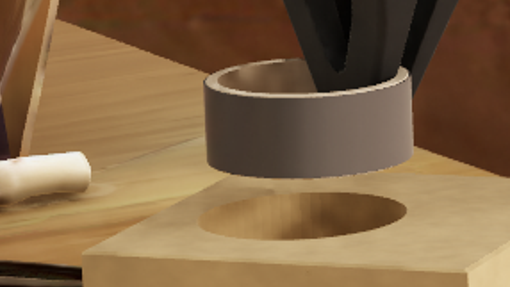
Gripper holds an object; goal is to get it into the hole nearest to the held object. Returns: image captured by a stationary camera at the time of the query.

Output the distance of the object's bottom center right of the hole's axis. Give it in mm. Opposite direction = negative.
2.4
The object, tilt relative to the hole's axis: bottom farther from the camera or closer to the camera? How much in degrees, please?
0°
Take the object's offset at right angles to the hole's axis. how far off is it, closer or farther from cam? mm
farther, 6.3 mm
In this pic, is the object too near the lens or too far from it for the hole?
Too far
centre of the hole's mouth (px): [302, 215]
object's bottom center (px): [310, 158]
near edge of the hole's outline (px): [303, 239]
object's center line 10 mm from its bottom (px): [308, 112]
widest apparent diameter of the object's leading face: 206 px
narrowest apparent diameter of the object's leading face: 43 px
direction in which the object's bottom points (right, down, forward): [0.04, 0.98, 0.21]
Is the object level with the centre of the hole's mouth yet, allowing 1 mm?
no
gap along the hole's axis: 11.1 mm
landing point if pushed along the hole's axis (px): [312, 208]
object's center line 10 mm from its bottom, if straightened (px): [307, 112]
